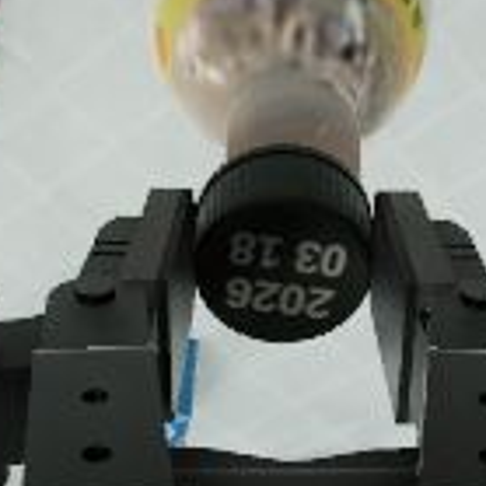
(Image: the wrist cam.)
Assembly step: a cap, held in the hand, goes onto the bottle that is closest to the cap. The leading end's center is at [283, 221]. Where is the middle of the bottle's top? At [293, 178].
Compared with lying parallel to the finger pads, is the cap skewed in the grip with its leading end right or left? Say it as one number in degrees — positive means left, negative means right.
0
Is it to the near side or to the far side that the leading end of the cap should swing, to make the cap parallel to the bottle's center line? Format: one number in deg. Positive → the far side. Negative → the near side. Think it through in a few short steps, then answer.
If it were straight, the cap would be seen about 41° from end-on
It's seen about 32° from end-on
Its tail end leans 41 - 32 = 9° to the near side, so its leading end points to the far side
Final answer: -9
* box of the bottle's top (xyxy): [224, 123, 361, 229]
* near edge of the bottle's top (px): [292, 122]
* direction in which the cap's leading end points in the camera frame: [0.00, -0.41, 0.91]
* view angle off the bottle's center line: 39 degrees
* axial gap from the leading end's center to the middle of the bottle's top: 11.7 mm
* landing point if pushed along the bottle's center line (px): [282, 178]
